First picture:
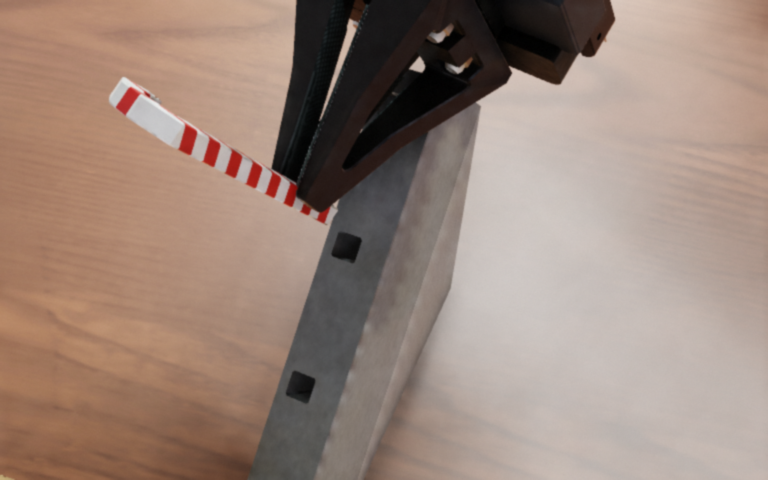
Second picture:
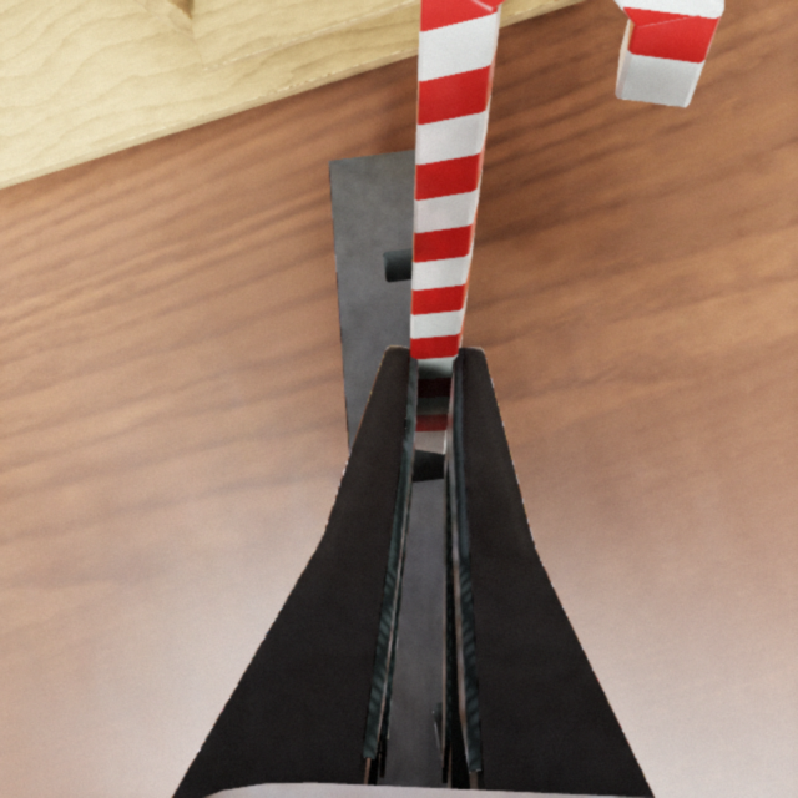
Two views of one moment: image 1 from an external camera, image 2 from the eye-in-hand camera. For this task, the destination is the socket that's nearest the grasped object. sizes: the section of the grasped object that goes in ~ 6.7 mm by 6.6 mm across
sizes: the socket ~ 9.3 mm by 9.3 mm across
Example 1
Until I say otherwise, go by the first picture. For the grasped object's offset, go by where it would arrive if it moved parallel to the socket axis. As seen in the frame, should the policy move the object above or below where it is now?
Below
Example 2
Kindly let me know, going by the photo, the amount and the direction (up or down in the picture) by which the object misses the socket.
Up, 9.7 mm
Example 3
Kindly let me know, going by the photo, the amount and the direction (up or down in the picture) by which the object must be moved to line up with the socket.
Down, 9.7 mm
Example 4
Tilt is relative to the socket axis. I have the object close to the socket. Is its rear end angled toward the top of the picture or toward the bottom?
Top
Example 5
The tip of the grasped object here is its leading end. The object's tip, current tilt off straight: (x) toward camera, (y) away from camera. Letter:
x
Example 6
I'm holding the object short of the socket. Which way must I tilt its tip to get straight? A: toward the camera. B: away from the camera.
B
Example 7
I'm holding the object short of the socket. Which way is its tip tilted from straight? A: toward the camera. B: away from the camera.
A
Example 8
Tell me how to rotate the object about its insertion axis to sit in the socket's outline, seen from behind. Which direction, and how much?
Counterclockwise, 16.3 degrees
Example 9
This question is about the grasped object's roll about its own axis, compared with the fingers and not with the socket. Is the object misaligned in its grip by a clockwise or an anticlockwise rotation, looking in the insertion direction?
Clockwise
